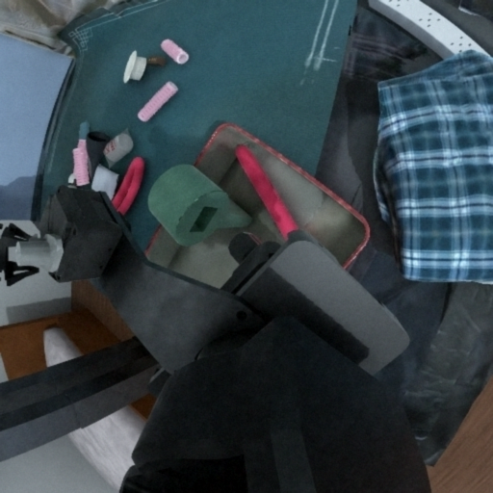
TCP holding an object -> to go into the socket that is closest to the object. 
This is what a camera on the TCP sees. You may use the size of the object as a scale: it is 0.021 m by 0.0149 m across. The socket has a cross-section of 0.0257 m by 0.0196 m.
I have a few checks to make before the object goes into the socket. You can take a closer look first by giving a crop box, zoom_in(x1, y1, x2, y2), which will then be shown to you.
zoom_in(190, 190, 290, 290)
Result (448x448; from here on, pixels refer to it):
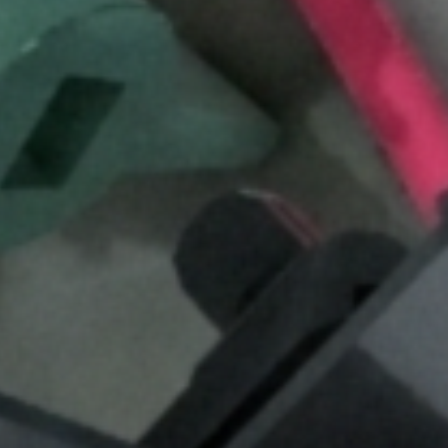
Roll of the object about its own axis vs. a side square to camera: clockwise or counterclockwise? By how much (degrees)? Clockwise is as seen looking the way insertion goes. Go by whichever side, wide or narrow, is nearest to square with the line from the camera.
counterclockwise, 18.5°
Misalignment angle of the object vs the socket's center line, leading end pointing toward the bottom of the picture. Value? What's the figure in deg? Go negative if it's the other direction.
-4.5
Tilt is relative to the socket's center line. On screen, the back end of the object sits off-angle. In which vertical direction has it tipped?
Down
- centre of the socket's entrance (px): (63, 134)
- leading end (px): (213, 218)
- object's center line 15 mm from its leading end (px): (268, 279)
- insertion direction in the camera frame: [-0.69, -0.64, 0.33]
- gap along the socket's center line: 33.6 mm
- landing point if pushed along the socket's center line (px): (91, 104)
